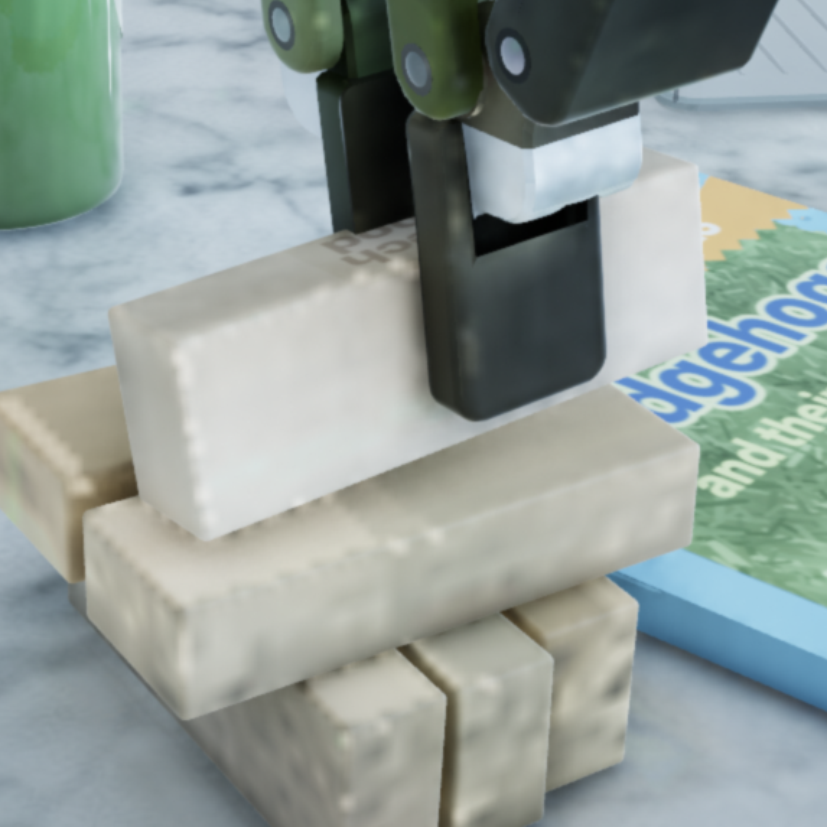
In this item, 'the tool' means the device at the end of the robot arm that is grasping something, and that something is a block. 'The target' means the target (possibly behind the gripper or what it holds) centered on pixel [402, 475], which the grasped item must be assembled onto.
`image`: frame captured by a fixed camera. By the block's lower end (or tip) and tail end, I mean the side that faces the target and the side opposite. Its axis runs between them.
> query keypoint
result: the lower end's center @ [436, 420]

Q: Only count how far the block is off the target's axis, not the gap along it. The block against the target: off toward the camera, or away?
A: away
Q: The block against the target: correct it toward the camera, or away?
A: toward the camera
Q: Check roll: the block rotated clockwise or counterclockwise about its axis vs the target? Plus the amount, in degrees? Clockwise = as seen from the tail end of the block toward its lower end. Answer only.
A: 1° counterclockwise
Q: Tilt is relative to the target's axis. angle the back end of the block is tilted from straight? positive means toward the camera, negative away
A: -3°
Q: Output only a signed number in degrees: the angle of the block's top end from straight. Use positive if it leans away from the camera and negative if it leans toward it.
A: 3
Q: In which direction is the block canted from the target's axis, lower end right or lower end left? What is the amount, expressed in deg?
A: 7° right
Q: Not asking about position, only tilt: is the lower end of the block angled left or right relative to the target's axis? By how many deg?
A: 7° right
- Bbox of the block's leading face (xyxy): [139, 313, 709, 546]
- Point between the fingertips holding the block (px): [475, 364]
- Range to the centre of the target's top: 29.9 cm
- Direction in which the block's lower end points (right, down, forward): [0.08, 0.90, 0.42]
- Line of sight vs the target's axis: 60°
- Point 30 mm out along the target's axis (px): [410, 253]
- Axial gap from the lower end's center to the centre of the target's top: 6.7 mm
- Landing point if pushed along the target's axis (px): [434, 467]
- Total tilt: 8°
